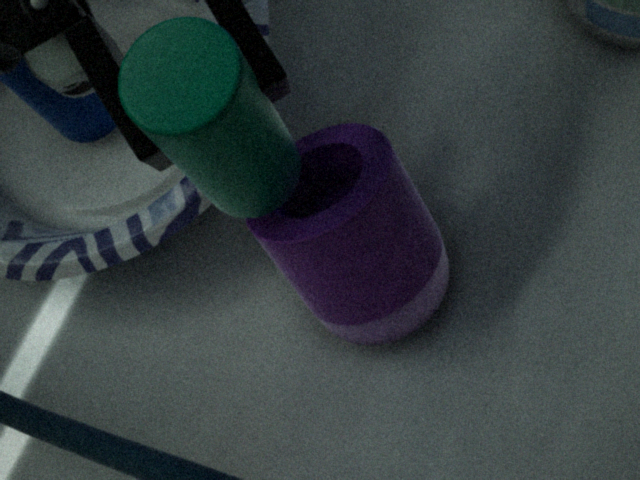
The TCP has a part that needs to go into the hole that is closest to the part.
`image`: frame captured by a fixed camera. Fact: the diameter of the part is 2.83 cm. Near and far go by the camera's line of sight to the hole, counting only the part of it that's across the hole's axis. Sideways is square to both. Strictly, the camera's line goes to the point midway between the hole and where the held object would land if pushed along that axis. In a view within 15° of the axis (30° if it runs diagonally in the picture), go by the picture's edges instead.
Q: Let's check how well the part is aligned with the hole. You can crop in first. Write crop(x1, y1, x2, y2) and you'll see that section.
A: crop(80, 0, 460, 380)
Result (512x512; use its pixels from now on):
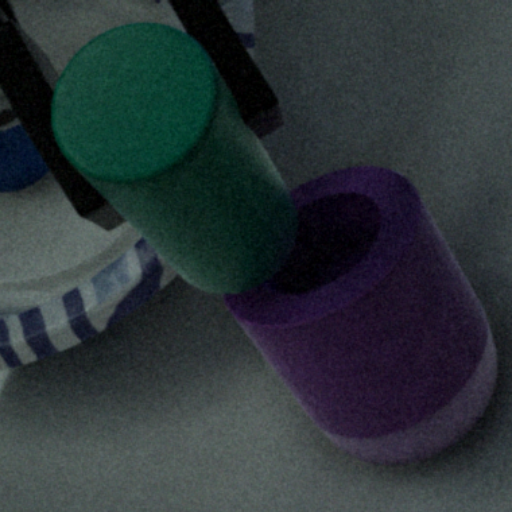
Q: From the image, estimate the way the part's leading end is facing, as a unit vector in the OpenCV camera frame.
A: [0.19, 0.27, 0.94]
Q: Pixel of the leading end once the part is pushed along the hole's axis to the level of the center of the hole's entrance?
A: (262, 273)
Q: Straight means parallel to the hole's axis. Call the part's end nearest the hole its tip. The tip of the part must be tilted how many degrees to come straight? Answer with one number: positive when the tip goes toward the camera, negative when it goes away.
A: +33°
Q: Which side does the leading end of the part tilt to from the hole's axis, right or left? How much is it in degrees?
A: 0°
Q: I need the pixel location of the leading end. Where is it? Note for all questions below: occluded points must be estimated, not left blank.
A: (231, 229)
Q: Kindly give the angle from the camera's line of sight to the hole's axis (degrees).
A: 56
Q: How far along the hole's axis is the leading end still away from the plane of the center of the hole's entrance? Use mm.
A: 13 mm
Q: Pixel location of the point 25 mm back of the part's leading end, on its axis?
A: (196, 183)
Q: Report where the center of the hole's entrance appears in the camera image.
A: (317, 242)
